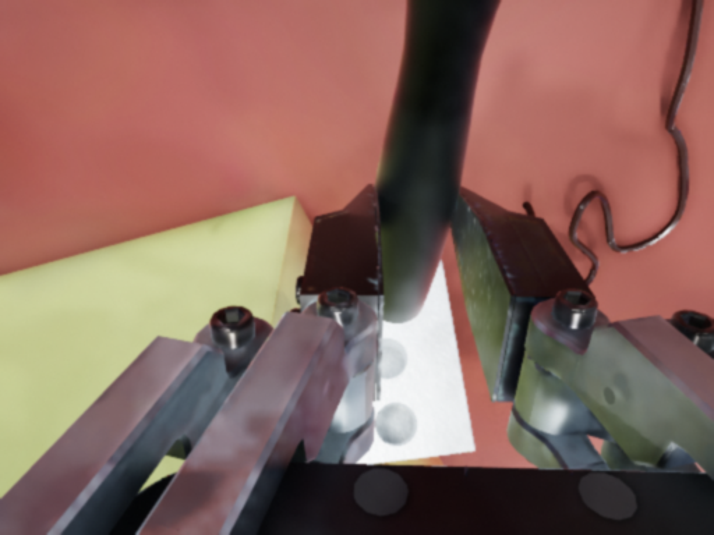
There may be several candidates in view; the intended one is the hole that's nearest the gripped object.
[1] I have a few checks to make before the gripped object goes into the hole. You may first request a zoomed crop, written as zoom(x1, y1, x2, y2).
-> zoom(250, 160, 540, 450)
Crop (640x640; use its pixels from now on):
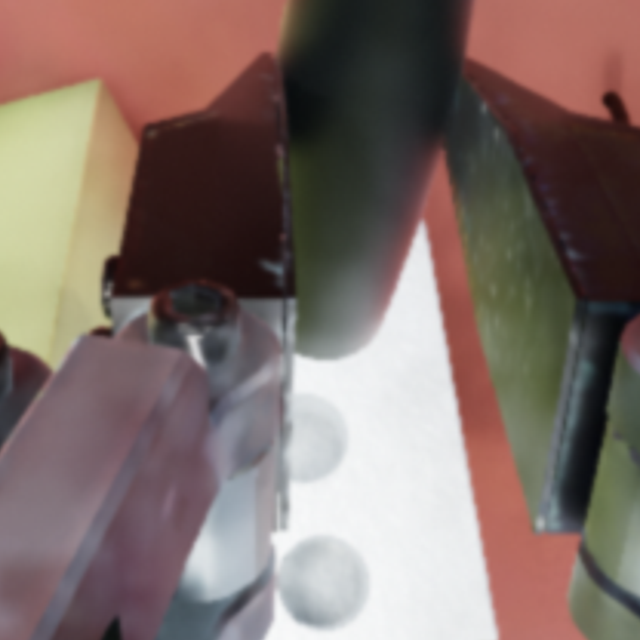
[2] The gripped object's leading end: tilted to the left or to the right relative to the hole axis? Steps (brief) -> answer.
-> Leading end at (323, 302)
50 mm back along its center line: (350, 147)
If it were straight, that would be at (334, 202)
The difference has a component of 17.6 px to the right
At about 8.65 px/mm, that's 17.6 / 8.65 = 2.0 mm
Its tail end leans asin(2.0 / 50) = 2° that way, so its leading end points to the left
Answer: Left
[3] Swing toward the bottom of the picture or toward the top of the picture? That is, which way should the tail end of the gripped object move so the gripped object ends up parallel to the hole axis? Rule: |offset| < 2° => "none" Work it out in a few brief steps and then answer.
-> Leading end at (323, 302)
50 mm back along its center line: (350, 147)
If it were straight, that would be at (334, 202)
The difference has a component of 56.0 px toward the top of the picture
At about 8.14 px/mm, that's 56.0 / 8.14 = 6.9 mm
Its tail end leans asin(6.9 / 50) = 8° that way, so its leading end points toward the bottom of the picture
Answer: Down
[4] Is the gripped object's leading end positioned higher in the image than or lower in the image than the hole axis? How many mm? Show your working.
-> Leading end at (323, 302), hole at (303, 437)
Gap along the axis ≈ 106.9 mm
Pushed straight in, it lands at (311, 404)
Its miss has a component of 32.9 px toward the top of the picture
Scale that way ≈ 4.15 px/mm
Offset = 32.9 / 4.15 = 7.9 mm
Answer: 7.9 mm higher
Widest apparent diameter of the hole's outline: 91 px
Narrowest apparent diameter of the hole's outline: 89 px
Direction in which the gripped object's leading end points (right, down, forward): [0.00, 0.41, 0.91]
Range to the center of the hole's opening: 28.8 cm
